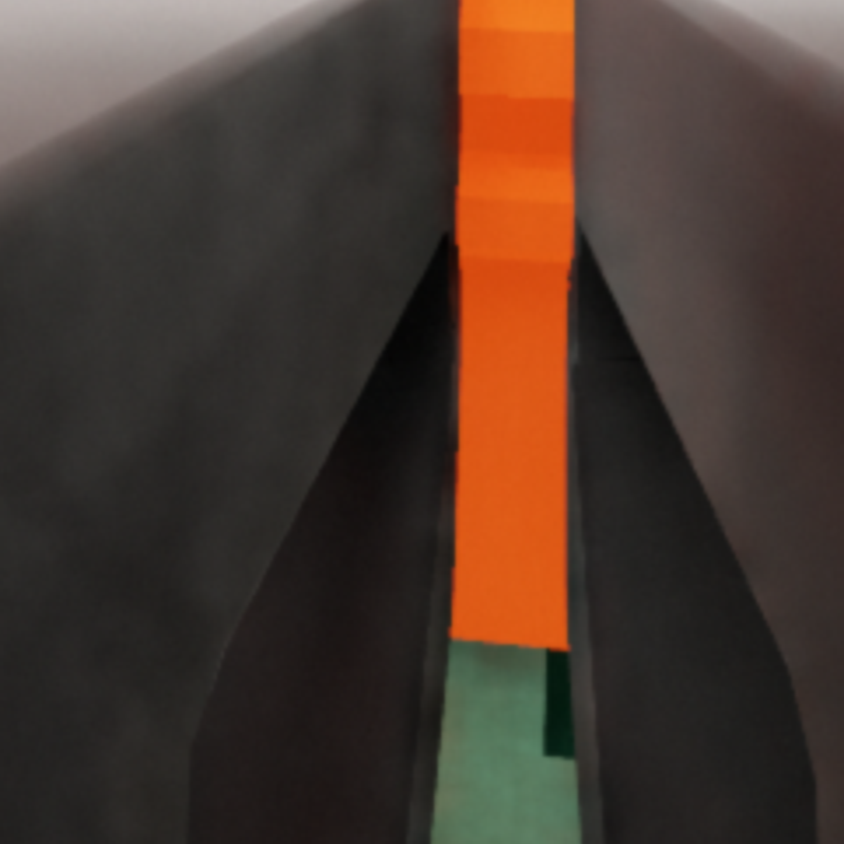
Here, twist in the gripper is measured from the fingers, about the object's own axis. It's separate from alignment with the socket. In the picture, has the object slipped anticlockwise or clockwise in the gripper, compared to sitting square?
clockwise
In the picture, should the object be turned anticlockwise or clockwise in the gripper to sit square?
anticlockwise
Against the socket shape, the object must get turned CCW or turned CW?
CCW
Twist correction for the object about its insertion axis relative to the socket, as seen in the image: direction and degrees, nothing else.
counterclockwise 6°
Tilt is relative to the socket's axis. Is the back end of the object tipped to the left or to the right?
left
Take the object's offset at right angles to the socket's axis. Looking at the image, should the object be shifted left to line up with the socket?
No
